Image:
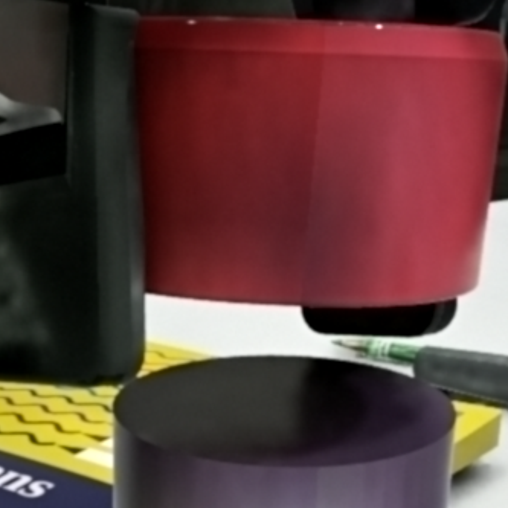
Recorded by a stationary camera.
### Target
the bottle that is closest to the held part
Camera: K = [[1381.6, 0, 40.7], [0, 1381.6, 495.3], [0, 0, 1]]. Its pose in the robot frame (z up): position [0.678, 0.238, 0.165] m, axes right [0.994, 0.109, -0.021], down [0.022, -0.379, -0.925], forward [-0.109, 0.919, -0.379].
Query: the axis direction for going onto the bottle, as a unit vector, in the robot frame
[0.00, 0.00, -1.00]
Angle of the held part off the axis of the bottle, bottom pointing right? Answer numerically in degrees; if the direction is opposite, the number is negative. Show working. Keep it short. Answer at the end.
Bottom at (256, 270)
20 mm back along its center line: (271, 94)
If it were straight, that would be at (263, 95)
The difference has a component of 7.1 px right
At about 8.93 px/mm, that's 7.1 / 8.93 = 0.8 mm
Its rear end leans asin(0.8 / 20) = 2° that way, so its bottom points left
Final answer: -2
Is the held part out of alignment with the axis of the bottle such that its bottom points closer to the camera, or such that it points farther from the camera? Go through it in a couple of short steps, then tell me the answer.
If it were straight, the held part would be seen about 77° from end-on
It's seen about 82° from end-on
Its rear end leans 82 - 77 = 5° farther from the camera, so its bottom points closer to the camera
Final answer: closer
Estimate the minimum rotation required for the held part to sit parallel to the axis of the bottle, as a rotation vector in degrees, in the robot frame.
[5, -3, 0]
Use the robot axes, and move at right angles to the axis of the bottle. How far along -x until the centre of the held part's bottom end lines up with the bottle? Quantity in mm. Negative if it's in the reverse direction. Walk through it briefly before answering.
Move right ≈ 3.7 mm, along [1.00, -0.05, 0.00]
Move farther from the camera ≈ 1.0 mm, along [0.05, 1.00, 0.00]
x: 3.7 × 1.0 + 1.0 × 0.05 = 3.8 mm
Final answer: -3.8
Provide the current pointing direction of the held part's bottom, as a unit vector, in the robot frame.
[-0.04, -0.09, -1.00]
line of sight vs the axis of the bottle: 72°
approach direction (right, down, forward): [0.02, 0.93, 0.38]
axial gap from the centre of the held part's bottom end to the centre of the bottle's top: 16.7 mm
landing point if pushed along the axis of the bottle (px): (251, 404)
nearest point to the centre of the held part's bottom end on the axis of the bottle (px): (288, 268)
